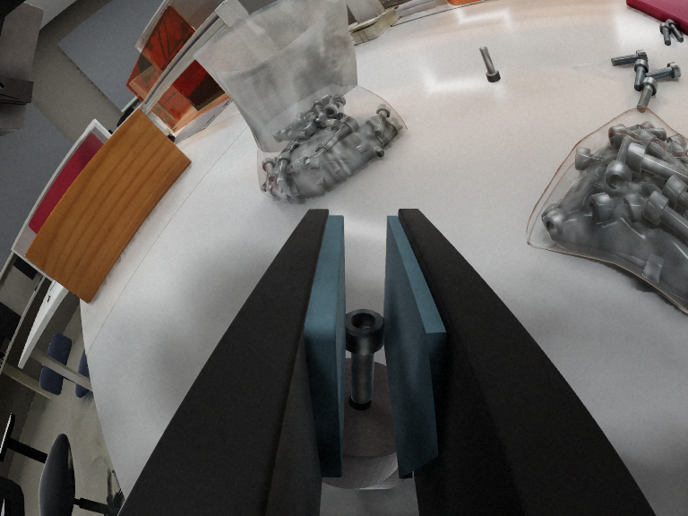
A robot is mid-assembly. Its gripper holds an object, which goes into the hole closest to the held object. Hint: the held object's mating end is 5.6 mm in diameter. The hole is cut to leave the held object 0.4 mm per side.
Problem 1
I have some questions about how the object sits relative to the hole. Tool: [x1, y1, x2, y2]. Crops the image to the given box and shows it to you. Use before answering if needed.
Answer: [290, 290, 440, 440]
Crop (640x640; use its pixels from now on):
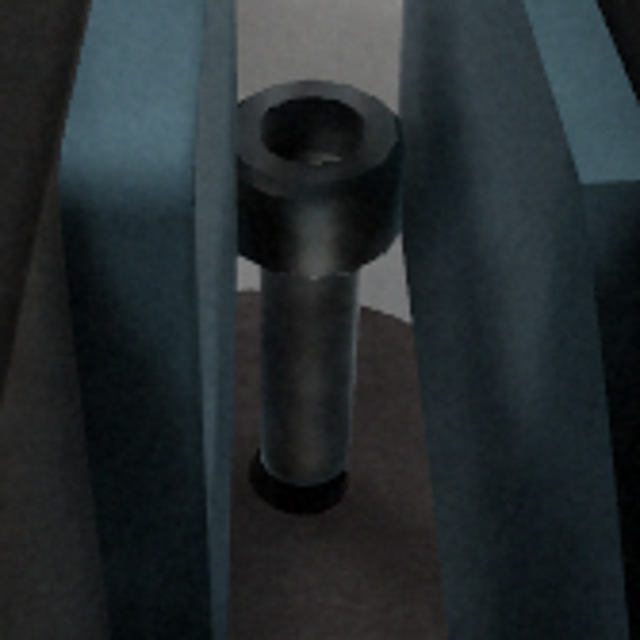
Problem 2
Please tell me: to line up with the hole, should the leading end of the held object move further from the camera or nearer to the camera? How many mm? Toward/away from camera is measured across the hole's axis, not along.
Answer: 0.2 mm further
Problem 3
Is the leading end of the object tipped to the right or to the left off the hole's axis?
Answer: right
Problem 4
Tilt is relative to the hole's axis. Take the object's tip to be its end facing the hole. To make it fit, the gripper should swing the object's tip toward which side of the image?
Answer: Left
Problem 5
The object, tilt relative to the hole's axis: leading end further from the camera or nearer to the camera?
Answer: further
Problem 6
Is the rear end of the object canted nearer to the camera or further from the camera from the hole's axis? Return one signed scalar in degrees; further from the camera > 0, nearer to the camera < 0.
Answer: -3
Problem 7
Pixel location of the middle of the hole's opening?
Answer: (298, 476)
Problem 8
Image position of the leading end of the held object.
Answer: (304, 456)
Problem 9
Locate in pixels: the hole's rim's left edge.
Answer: (248, 463)
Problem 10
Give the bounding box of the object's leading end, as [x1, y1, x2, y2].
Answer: [260, 423, 349, 490]
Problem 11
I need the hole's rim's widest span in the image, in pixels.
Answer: 101
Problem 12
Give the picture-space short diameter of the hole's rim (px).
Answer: 75
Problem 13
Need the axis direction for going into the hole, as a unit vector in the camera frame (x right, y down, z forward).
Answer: [-0.14, 0.88, 0.45]
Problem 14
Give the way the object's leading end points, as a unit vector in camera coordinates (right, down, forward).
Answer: [0.02, 0.89, 0.45]
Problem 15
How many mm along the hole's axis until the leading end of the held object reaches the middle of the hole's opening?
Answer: 2.3 mm
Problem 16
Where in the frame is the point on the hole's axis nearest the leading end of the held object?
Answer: (304, 454)
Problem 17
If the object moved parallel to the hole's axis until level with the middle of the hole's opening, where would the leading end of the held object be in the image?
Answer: (298, 478)
